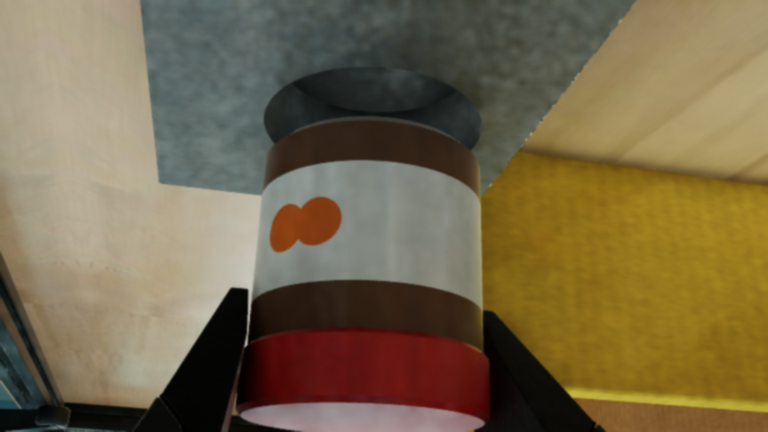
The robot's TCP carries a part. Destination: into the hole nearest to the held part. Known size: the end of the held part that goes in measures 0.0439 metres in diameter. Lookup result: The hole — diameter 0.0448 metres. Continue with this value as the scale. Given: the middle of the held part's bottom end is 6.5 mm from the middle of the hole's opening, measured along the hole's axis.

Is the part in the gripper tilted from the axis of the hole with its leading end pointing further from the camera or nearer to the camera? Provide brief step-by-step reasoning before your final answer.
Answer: If it were straight, the part would be seen about 62° from end-on
It's seen about 64° from end-on
Its back end leans 64 - 62 = 2° further from the camera, so its leading end points nearer to the camera
So: Nearer
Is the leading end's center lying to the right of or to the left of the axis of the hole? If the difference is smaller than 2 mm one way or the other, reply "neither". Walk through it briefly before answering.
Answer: Leading end at [372, 164], hole at [372, 129]
Gap along the axis ≈ 6.5 mm
Pushed straight in, it lands at [373, 136]
Its miss has a component of 1.4 px to the right
Scale that way ≈ 4.79 px/mm
Offset = 1.4 / 4.79 = 0.3 mm
So: neither
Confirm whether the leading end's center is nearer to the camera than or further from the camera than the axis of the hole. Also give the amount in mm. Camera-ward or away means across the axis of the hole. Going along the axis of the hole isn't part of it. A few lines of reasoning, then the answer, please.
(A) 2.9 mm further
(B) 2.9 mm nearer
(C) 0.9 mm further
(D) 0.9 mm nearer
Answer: Leading end at [372, 164], hole at [372, 129]
Gap along the axis ≈ 6.5 mm
Pushed straight in, it lands at [373, 136]
Its miss has a component of 6.9 px further from the camera
Scale that way ≈ 2.41 px/mm
Offset = 6.9 / 2.41 = 2.9 mm
So: A
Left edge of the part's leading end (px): [268, 159]
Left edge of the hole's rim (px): [264, 125]
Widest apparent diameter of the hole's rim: 218 px
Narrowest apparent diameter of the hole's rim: 111 px
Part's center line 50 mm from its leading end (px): [363, 410]
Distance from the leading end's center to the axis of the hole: 2.9 mm
